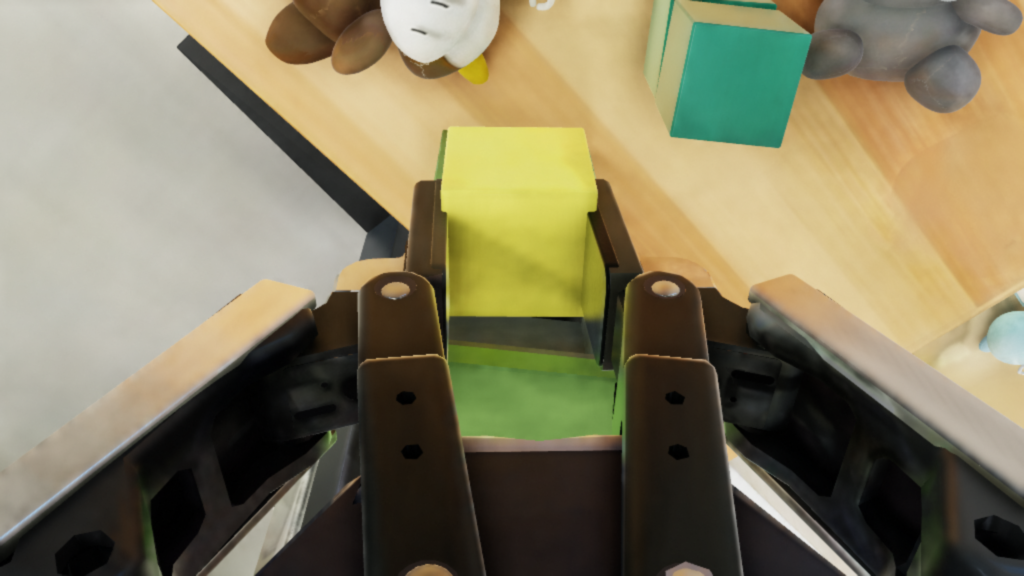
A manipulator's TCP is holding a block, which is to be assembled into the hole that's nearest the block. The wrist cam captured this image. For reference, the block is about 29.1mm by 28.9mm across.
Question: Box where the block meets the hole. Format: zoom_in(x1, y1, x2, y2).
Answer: zoom_in(320, 130, 620, 430)
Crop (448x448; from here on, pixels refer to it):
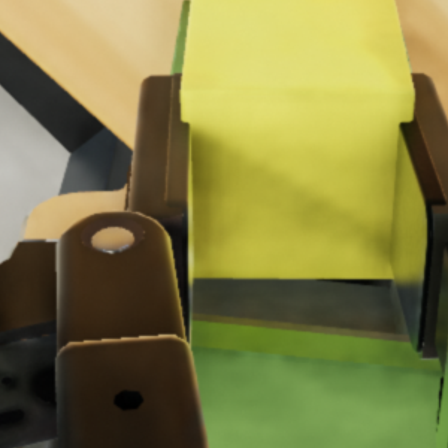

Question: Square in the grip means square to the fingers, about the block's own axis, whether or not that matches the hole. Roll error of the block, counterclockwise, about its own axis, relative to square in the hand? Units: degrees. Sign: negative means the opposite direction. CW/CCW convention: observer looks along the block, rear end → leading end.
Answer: -0.1

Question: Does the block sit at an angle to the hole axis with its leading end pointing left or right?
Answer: right

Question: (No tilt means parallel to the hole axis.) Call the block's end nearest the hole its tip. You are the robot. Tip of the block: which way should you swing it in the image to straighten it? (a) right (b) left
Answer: b

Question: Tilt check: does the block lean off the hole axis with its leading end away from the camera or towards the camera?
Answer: away

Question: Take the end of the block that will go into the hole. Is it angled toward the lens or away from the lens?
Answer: Away from the lens

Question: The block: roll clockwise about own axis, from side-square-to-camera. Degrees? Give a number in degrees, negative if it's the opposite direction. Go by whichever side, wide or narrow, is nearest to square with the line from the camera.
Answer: -1.9

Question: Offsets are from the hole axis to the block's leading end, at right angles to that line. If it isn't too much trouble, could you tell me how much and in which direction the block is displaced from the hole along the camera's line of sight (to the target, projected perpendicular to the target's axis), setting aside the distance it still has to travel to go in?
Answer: 3 mm toward the camera

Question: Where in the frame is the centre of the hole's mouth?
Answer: [306, 258]

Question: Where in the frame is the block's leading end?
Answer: [291, 220]

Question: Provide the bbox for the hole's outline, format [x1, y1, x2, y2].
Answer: [187, 190, 428, 337]

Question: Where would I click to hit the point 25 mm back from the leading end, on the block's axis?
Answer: [294, 68]

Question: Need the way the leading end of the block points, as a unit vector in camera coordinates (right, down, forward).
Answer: [-0.02, 0.81, 0.58]

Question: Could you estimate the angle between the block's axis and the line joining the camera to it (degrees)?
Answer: 55.3°

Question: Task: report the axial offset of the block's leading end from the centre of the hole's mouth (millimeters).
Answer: 8 mm
